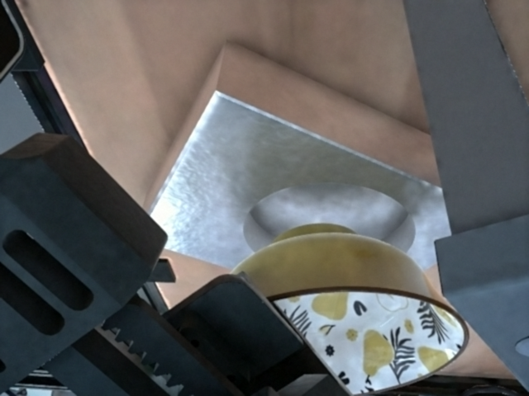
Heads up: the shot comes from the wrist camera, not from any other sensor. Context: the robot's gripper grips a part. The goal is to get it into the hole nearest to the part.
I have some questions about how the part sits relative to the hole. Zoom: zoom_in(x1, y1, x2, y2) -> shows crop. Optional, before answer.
zoom_in(210, 96, 510, 396)
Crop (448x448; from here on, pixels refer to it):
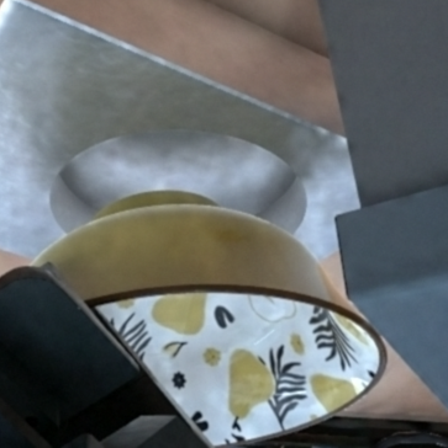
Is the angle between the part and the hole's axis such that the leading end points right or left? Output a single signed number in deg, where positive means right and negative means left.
-7.0
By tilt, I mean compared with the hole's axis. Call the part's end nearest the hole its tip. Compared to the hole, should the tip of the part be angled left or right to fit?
Right.
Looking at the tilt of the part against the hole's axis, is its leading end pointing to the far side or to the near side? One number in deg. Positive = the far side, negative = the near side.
1.8
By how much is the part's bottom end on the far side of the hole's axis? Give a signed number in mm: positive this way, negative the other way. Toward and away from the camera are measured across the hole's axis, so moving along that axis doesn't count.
7.4
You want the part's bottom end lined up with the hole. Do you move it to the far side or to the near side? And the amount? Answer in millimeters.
7.4 mm to the near side
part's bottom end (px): (157, 231)
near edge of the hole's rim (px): (177, 129)
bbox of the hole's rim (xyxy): [49, 129, 306, 270]
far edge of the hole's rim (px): (173, 271)
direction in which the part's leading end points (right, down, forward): [-0.04, -0.77, 0.64]
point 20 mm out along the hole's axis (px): (175, 261)
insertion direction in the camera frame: [0.08, -0.79, 0.61]
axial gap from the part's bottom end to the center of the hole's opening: 4.2 mm
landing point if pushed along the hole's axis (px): (157, 221)
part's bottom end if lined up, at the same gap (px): (175, 220)
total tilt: 7.2°
